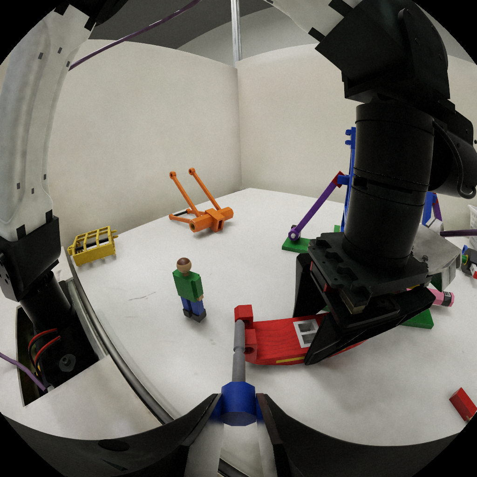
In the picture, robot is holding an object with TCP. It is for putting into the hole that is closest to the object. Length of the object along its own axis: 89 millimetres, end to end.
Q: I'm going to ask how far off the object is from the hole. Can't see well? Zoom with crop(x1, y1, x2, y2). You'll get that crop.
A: crop(210, 270, 310, 370)
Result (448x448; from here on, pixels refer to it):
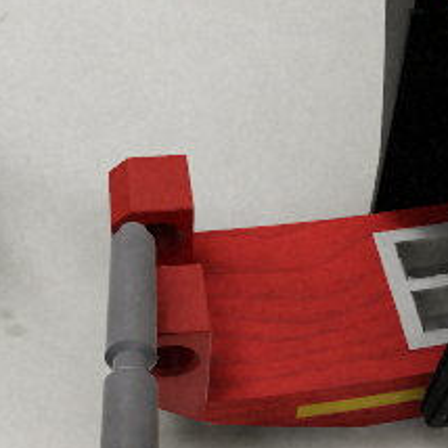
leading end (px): (133, 231)
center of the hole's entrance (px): (157, 239)
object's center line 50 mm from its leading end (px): (129, 432)
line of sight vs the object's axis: 36°
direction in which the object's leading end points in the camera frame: [0.01, -0.22, 0.98]
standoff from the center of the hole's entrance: 5.8 mm
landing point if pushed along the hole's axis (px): (131, 208)
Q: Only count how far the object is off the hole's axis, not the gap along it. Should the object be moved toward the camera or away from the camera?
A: away from the camera
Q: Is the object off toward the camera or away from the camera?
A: toward the camera
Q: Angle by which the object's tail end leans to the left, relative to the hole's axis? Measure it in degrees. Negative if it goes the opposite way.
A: 3
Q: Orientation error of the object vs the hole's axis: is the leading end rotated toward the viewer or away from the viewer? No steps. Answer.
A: away
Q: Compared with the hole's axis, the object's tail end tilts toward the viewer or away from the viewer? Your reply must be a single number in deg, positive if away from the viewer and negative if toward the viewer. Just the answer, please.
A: -15
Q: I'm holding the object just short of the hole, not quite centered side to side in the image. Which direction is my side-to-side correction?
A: Rightward.
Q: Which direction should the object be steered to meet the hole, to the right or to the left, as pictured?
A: It should be steered to the right.
